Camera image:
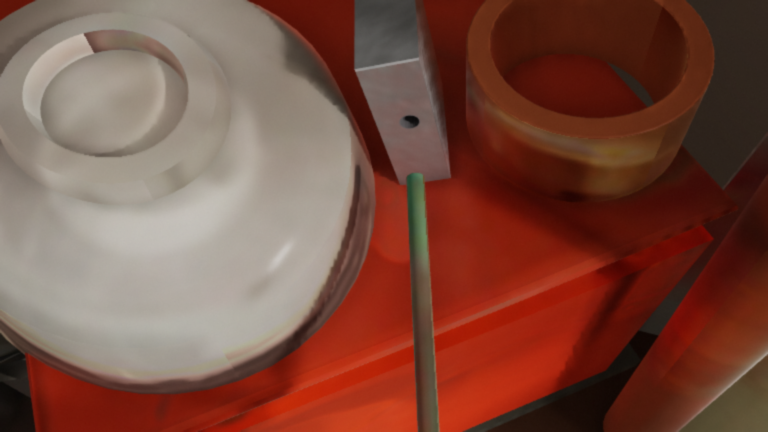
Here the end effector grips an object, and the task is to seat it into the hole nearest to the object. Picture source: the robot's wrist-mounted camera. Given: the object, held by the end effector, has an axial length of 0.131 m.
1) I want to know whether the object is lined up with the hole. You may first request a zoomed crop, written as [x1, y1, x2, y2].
[330, 100, 510, 280]
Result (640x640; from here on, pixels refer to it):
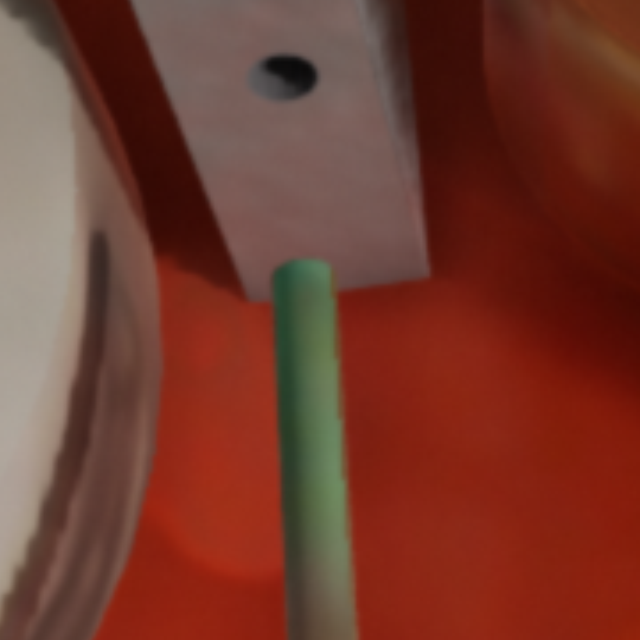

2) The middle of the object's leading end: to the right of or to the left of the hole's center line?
right

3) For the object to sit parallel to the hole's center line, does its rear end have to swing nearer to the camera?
yes
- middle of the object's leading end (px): (303, 273)
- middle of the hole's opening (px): (283, 78)
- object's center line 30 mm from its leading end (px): (317, 540)
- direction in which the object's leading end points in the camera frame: [-0.02, -0.89, 0.45]
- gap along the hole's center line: 25 mm
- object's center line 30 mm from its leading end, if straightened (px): (317, 532)
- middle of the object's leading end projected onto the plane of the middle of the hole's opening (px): (292, 79)
